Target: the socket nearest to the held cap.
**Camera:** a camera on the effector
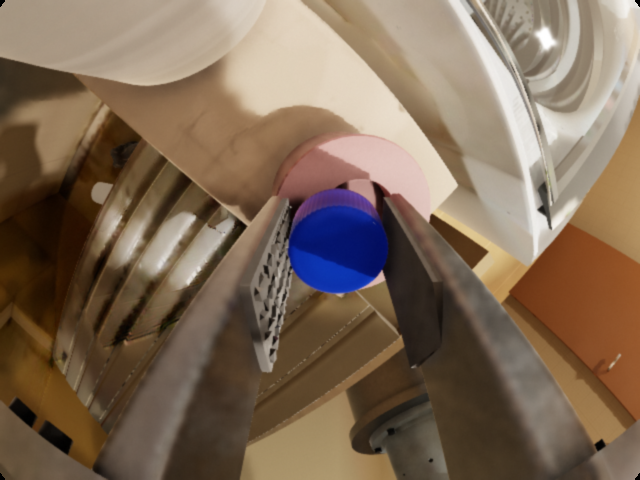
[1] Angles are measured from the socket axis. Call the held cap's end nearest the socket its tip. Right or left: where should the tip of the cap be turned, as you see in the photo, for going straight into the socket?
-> left

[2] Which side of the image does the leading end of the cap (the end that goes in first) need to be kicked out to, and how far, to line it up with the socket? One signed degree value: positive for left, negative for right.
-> 11°

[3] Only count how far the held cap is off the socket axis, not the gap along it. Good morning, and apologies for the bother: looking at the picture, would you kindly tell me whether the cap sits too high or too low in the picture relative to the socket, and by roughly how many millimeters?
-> Too low, by 1 mm

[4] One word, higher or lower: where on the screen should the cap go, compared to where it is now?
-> higher
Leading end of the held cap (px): (336, 230)
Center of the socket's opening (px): (358, 220)
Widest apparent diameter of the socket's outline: 84 px
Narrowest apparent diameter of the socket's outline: 75 px
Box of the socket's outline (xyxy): [316, 179, 396, 258]
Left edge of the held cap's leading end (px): (292, 229)
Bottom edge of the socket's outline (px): (356, 258)
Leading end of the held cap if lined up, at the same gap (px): (363, 226)
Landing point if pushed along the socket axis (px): (332, 224)
